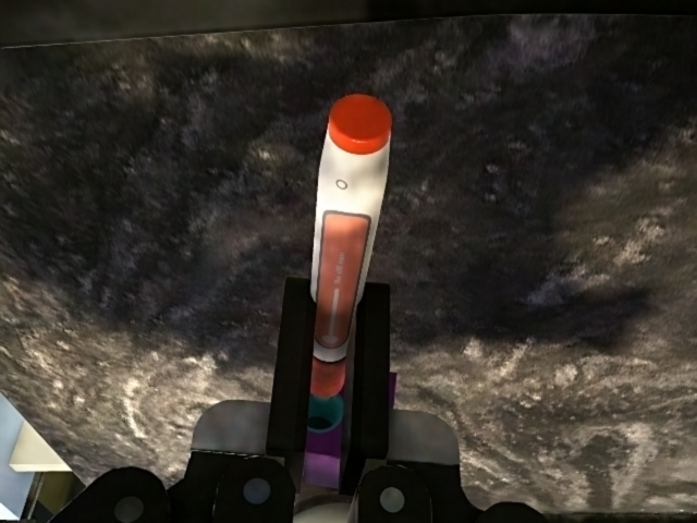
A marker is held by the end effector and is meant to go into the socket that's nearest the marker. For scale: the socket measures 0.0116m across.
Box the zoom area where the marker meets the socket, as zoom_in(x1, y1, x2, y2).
zoom_in(240, 320, 390, 470)
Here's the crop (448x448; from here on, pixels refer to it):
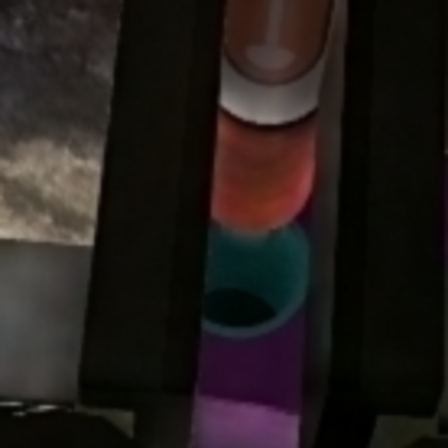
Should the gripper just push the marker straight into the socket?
Not yet. Shift the marker 2 mm towards the camera. Then slide it straight in.
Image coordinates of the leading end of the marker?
[252, 174]
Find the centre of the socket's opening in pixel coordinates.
[238, 264]
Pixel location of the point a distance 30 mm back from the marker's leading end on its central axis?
[273, 26]
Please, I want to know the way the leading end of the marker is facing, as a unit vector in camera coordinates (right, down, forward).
[-0.08, 0.49, 0.87]
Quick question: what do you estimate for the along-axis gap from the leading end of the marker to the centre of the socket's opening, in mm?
18 mm
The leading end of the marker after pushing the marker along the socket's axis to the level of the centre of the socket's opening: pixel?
[244, 243]
